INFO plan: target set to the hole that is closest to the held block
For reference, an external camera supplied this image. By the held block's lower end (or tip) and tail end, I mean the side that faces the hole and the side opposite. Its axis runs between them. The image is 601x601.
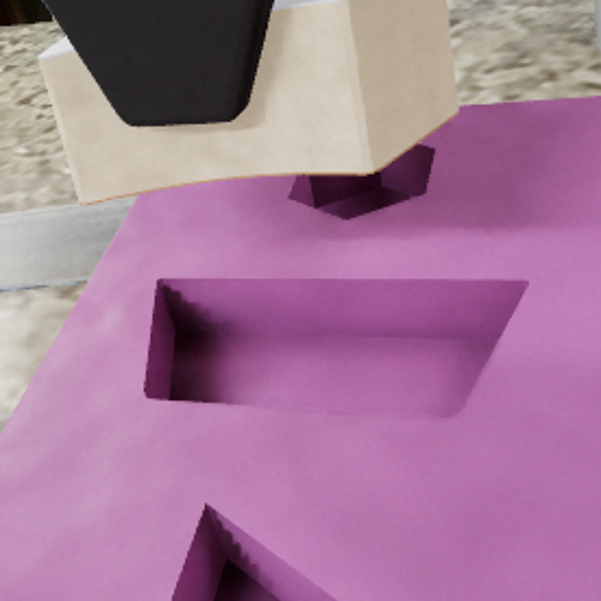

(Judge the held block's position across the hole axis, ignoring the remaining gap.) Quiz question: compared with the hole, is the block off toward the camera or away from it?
Away from it
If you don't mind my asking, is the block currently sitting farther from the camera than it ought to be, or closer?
farther
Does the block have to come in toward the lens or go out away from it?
in
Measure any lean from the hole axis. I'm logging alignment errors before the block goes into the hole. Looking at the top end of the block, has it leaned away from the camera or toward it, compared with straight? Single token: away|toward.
away
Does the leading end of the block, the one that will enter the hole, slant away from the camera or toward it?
toward
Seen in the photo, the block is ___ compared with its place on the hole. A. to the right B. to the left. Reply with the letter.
B
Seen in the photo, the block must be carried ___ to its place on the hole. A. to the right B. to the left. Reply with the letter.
A
